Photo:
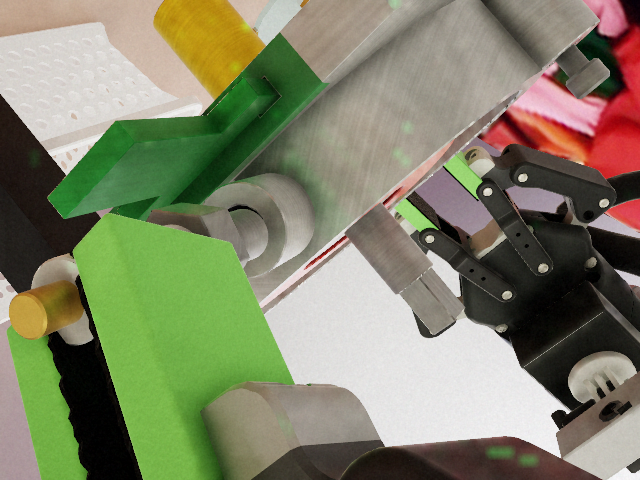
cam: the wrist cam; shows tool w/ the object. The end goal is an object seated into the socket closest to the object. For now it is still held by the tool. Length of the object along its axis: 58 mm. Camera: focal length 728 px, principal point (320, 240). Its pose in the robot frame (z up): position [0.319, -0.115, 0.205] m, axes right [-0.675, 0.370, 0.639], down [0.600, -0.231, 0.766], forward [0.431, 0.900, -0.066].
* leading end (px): (246, 233)
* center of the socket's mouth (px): (241, 230)
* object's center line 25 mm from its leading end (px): (175, 260)
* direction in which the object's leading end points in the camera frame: [0.37, -0.18, 0.91]
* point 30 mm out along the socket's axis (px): (162, 259)
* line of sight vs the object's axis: 30°
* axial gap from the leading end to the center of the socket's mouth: 5.4 mm
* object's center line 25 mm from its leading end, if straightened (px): (180, 258)
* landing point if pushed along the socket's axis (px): (257, 229)
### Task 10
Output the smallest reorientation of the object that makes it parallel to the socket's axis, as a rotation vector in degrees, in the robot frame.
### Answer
[-1, 0, -2]
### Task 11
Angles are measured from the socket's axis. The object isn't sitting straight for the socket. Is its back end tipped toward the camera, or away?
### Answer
Away
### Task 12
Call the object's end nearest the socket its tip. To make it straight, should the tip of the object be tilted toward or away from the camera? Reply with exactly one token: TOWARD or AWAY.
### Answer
AWAY
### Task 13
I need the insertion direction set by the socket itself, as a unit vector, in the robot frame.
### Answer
[0.07, 1.00, 0.02]
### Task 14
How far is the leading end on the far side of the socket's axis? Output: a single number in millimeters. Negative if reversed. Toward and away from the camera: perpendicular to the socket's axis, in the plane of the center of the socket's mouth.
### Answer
-3.5
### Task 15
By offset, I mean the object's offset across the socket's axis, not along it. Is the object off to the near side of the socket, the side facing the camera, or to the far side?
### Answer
near
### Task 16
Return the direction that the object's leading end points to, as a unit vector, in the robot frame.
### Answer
[0.03, 1.00, 0.04]
